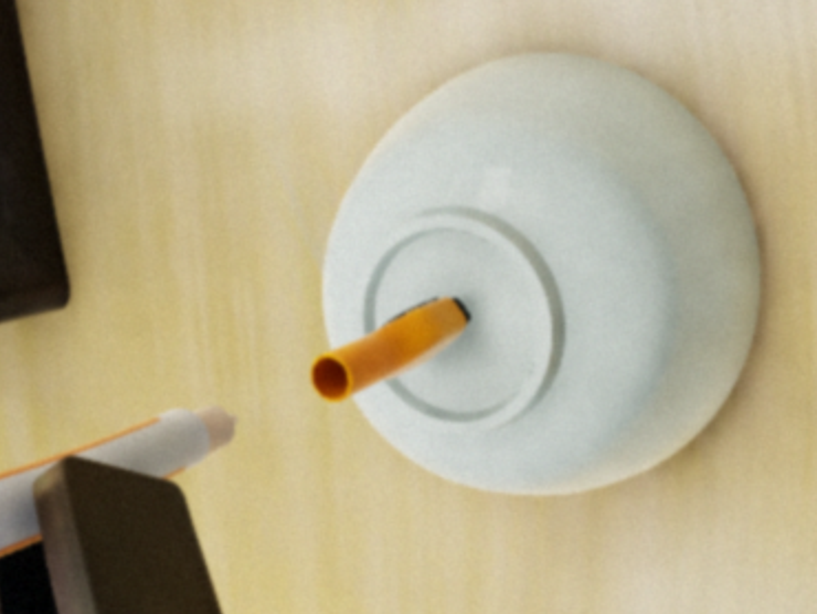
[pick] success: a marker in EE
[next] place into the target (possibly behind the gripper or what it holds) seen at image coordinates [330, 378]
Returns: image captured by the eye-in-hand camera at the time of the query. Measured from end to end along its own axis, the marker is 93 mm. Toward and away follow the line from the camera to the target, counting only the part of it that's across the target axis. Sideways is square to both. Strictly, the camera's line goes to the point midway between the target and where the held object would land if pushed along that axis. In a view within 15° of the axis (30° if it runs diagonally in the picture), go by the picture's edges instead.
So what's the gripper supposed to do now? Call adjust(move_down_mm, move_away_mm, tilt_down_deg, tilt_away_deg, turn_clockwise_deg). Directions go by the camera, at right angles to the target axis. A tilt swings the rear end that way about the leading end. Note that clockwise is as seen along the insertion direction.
adjust(0.3, -2.2, -1, 14, 0)
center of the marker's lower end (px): (234, 418)
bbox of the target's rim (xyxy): [312, 357, 348, 399]
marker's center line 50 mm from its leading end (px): (64, 491)
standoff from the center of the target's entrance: 27.4 mm
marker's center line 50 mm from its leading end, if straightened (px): (13, 505)
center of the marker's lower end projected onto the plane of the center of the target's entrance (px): (321, 380)
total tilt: 14°
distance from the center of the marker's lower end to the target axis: 2.2 mm
